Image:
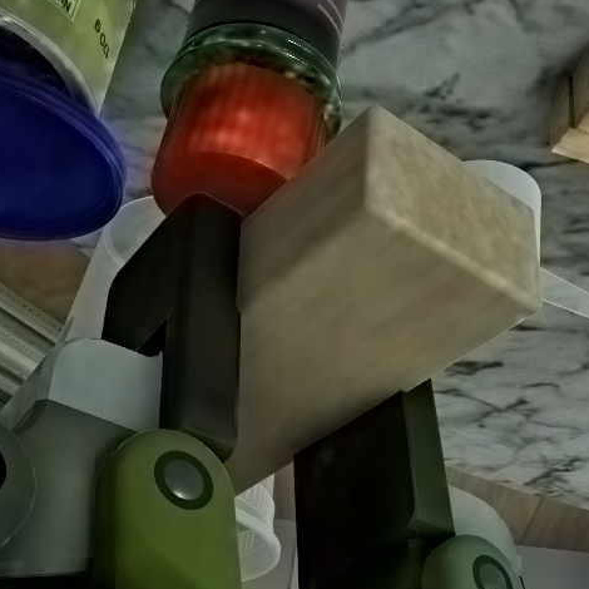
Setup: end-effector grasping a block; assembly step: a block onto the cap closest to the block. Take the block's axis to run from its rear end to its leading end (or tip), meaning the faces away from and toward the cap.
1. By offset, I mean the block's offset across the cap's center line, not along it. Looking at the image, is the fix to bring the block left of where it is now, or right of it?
The fix is to bring it left.

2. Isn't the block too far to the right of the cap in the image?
Yes

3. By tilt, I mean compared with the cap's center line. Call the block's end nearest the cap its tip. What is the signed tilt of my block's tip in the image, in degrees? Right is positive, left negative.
-2°

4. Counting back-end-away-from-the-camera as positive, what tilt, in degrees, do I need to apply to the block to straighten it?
6 degrees

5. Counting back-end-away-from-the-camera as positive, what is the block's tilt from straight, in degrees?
-6 degrees

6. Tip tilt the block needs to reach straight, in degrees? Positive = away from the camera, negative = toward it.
-6°
